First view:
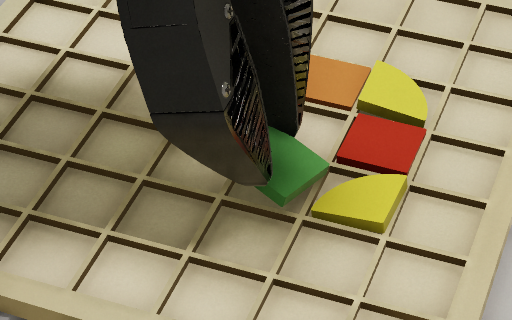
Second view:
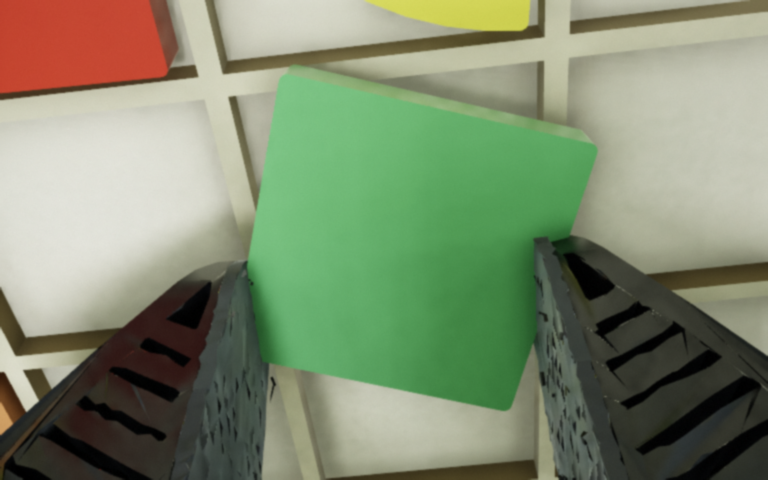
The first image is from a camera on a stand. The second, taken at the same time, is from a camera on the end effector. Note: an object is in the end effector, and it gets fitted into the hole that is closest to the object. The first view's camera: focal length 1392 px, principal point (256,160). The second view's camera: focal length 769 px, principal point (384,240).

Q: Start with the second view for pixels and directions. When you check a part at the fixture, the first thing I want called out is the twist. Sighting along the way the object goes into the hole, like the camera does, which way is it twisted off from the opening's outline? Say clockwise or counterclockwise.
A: clockwise

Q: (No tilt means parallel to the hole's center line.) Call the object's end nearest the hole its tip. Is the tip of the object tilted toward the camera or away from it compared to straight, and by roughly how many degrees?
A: Away from the camera, 13°

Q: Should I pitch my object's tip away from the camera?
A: No.

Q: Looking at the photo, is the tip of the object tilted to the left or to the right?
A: To the right.

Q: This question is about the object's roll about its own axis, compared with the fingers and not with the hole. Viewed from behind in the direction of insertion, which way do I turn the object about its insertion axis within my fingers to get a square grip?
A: Anticlockwise

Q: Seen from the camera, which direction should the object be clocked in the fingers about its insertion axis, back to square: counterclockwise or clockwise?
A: counterclockwise

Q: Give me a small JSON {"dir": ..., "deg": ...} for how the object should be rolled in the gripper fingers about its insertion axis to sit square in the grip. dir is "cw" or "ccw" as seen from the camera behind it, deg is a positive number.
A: {"dir": "ccw", "deg": 18}
